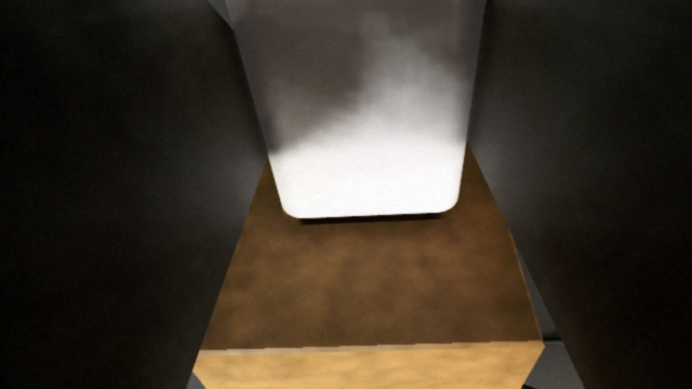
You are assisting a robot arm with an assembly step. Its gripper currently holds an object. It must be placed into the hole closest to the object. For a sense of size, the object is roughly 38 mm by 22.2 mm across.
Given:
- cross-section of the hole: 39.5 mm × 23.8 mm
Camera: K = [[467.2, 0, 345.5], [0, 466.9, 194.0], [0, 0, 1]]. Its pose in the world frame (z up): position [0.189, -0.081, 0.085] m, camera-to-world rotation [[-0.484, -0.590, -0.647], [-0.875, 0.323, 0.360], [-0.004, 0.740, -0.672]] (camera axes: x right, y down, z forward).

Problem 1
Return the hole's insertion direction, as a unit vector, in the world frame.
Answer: [-0.90, 0.43, 0.00]
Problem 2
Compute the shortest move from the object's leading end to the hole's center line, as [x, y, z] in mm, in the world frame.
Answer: [0.0, 0.0, -2.7]
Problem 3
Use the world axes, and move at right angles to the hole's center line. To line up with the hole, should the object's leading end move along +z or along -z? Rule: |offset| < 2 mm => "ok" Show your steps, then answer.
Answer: Move right ≈ 0.0 mm, along [-0.43, -0.90, 0.00]
Move farther from the camera ≈ 2.7 mm, along [0.00, 0.00, -1.00]
z: 0.0 × 0.0 + 2.7 × -1.0 = -2.7 mm
Answer: -z
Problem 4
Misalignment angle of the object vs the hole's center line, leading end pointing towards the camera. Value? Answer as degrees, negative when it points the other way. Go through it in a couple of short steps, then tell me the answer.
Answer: If it were straight, the object would be seen about 44° from end-on
It's seen about 44° from end-on
Its rear end leans 44 - 44 = 0°
Answer: 0
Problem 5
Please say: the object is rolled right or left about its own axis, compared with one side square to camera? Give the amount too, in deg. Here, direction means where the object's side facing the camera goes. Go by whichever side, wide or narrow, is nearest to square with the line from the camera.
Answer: 1° left
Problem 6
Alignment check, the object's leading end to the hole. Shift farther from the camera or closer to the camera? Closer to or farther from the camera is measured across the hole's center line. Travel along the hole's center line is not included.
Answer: farther
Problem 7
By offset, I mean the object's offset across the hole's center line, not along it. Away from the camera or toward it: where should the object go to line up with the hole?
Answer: Away from it
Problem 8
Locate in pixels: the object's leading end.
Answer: (368,177)
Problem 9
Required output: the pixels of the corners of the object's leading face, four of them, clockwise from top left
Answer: (289,149), (447,140), (462,212), (279,219)
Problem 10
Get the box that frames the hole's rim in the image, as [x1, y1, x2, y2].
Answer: [280, 144, 461, 225]
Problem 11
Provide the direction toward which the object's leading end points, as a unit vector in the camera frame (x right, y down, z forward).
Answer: [0.08, 0.67, 0.74]
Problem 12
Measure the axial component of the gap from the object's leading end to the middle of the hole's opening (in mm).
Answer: 4.4
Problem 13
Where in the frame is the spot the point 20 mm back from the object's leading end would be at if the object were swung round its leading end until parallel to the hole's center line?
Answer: (365,105)
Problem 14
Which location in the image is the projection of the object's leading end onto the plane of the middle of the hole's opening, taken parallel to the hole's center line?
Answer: (368,191)
